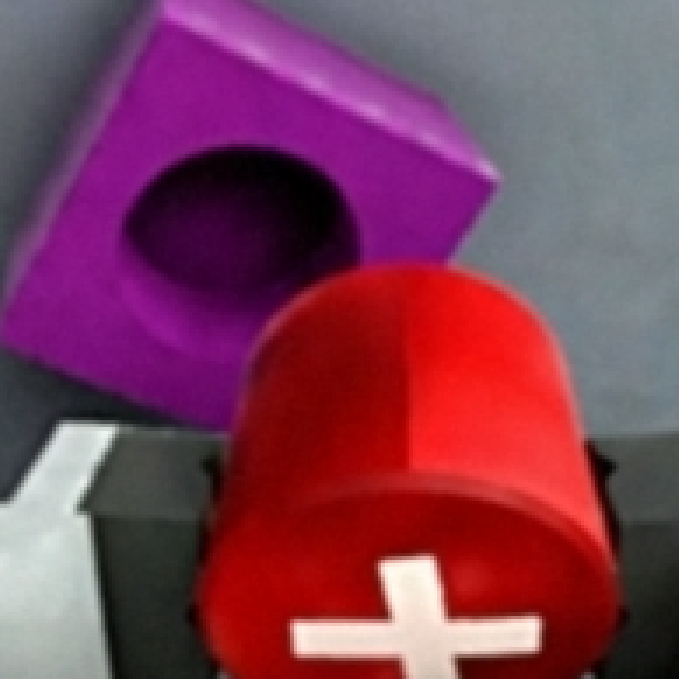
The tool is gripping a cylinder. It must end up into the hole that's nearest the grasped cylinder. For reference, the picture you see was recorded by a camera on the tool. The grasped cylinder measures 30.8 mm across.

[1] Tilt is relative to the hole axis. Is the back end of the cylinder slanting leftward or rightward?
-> It slants leftward.
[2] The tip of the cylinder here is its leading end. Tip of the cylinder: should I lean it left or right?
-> Left.
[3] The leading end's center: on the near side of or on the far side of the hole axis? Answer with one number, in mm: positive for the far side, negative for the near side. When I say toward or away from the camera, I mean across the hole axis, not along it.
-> -2
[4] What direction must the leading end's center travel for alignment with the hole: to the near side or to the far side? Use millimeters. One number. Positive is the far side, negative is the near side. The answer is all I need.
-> +2
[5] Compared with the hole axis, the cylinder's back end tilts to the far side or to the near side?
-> Near side
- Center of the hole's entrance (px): (240, 258)
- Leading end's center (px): (405, 398)
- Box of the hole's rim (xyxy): [117, 146, 361, 360]
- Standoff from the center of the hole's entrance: 39 mm
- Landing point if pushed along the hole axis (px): (337, 222)
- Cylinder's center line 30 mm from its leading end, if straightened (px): (494, 621)
